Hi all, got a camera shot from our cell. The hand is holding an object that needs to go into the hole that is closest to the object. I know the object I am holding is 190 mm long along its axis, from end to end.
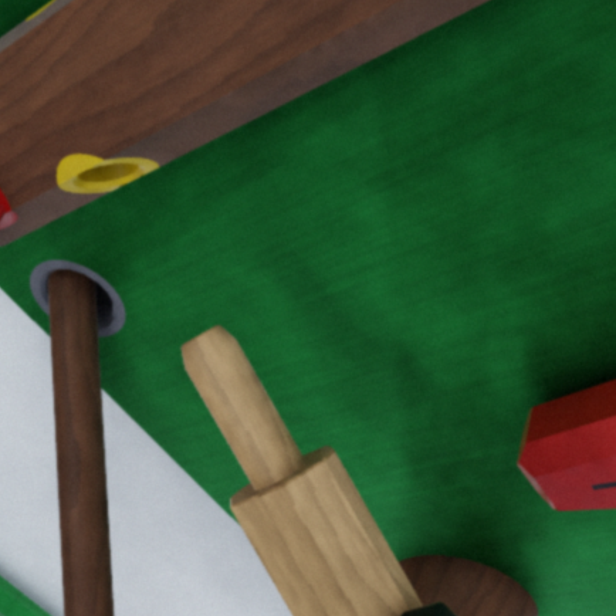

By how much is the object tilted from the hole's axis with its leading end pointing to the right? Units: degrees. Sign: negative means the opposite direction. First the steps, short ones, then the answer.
Leading end at [199, 334]
30 mm back along its center line: [308, 524]
If it were straight, that would be at [245, 554]
The difference has a component of 69.2 px to the right
At about 7.41 px/mm, that's 69.2 / 7.41 = 9.3 mm
Its back end leans asin(9.3 / 30) = 18° that way, so its leading end points to the left
Answer: -18
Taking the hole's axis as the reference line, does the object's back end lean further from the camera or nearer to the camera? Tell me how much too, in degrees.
7° further
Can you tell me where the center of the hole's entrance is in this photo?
[108, 175]
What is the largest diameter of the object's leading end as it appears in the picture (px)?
52
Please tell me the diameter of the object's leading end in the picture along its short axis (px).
0
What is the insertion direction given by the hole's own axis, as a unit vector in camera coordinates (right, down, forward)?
[-0.21, -0.97, 0.09]
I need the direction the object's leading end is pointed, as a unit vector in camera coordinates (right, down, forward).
[-0.49, -0.87, -0.06]
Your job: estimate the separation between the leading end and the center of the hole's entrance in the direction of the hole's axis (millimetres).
24.1
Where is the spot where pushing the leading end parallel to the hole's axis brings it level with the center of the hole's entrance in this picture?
[163, 164]
